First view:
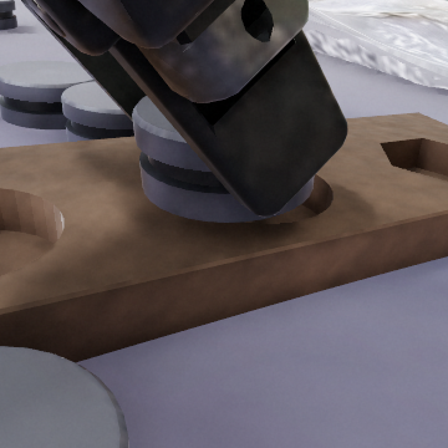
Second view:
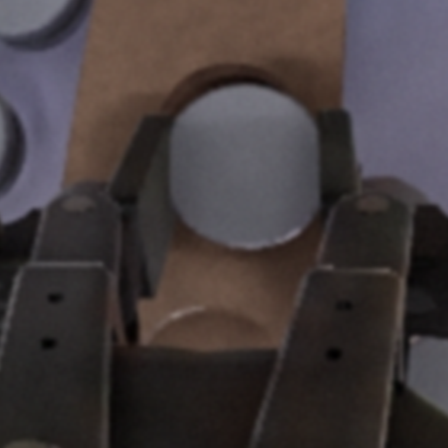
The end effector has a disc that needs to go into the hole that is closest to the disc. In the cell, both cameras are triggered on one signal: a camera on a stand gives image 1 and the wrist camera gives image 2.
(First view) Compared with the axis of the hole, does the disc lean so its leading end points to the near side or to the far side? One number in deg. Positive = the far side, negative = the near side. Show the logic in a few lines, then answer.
If it were straight, the disc would be seen about 66° from end-on
It's seen about 64° from end-on
Its top leans 66 - 64 = 2° to the near side, so its leading end points to the far side
=> 2
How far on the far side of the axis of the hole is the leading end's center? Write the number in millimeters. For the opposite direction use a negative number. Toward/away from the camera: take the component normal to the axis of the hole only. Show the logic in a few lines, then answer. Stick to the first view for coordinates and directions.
The first view: leading end at (229, 184), hole at (255, 186)
The second view: leading end at (251, 172), hole at (230, 133)
Let g be the gap along the axis, d the offset away from the first view's camera, and s the offset to the right in the first view
s ≈ -5.5 mm
In the first view it looks -0.2 mm out along the axis: 0.91 g + 0.41 d + 0.01 s = -0.2
In the second view it looks -9.9 mm out along the axis: 0.26 g + 0.83 d + 0.49 s = -9.9
Solving: g = 4.4 mm, d = -10.0 mm
=> -10.0
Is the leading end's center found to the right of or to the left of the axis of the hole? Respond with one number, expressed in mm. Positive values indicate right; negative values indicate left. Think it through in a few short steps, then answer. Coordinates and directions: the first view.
Leading end at (229, 184), hole at (255, 186)
Gap along the axis ≈ 4.4 mm
Pushed straight in, it lands at (228, 204)
Its miss has a component of 26.0 px left
Scale that way ≈ 4.7 px/mm
Offset = 26.0 / 4.7 = 5.5 mm
=> -5.5
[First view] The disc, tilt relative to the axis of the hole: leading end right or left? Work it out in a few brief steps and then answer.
Leading end at (229, 184)
10 mm back along its center line: (228, 136)
If it were straight, that would be at (232, 136)
The difference has a component of 3.4 px left
At about 5.3 px/mm, that's 3.4 / 5.3 = 0.6 mm
Its top leans asin(0.6 / 10) = 3° that way, so its leading end points right
=> right
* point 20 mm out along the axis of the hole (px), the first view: (263, 95)
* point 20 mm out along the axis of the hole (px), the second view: (219, 111)
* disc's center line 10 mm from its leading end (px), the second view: (247, 167)
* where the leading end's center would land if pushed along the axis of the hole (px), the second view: (253, 176)
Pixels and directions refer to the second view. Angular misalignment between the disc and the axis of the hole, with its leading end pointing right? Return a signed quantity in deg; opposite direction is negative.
0
